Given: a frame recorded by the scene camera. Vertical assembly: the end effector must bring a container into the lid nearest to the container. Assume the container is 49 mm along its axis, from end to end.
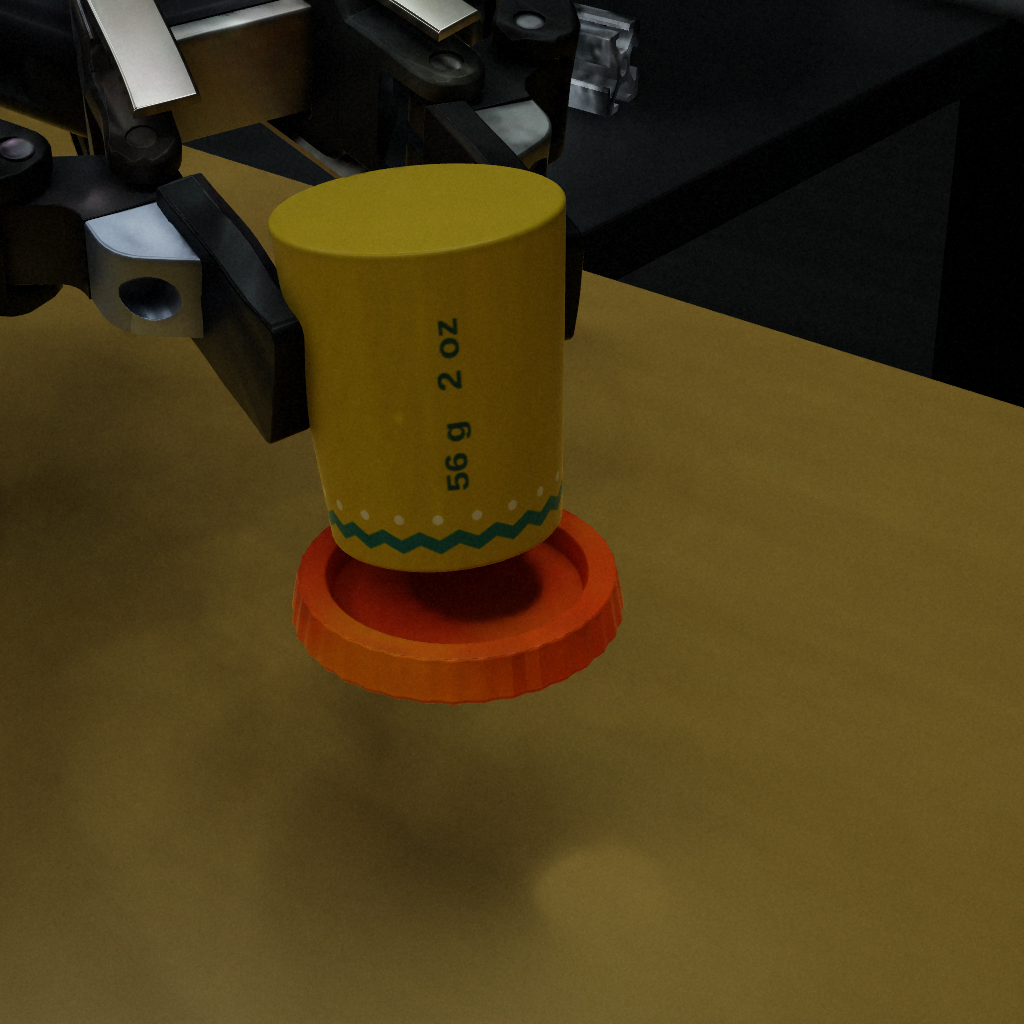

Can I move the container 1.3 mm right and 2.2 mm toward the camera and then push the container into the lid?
No. Tilt the container's top 4° right and 6° toward the camera, pivoting on its leading end. Then make that move, and push it straight in.
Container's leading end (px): x=447, y=521
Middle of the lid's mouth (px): x=457, y=568
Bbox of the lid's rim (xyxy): [326, 502, 586, 641]
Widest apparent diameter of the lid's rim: 259 px
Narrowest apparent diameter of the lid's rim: 139 px
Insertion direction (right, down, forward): [0.01, 0.86, 0.52]
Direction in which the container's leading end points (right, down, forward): [0.08, 0.90, 0.42]
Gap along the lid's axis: 6.9 mm
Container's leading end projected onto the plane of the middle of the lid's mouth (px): x=448, y=560
